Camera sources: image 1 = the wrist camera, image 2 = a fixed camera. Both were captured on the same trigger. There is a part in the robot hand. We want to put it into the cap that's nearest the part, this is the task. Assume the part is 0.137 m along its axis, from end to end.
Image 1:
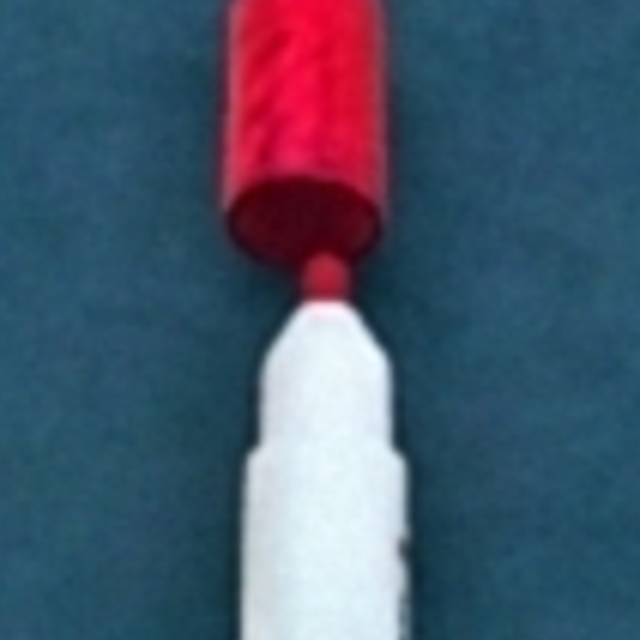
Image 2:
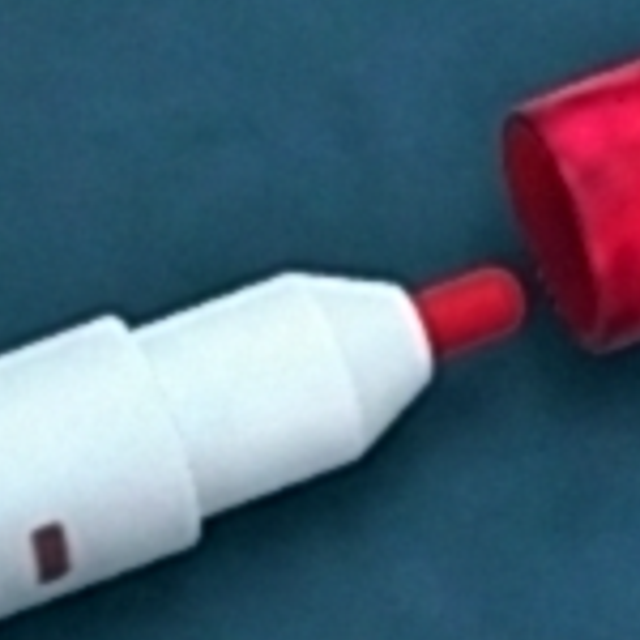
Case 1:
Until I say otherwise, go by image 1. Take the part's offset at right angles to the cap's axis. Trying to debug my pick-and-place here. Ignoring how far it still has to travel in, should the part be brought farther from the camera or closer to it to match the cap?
Closer

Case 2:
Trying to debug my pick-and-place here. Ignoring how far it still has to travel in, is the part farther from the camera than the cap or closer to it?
Farther

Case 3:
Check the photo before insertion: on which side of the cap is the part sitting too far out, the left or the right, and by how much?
The right, 2.1 mm

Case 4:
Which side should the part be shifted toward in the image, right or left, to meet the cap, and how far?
Left, 2.1 mm

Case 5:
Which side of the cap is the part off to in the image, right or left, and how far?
Right, 2.1 mm
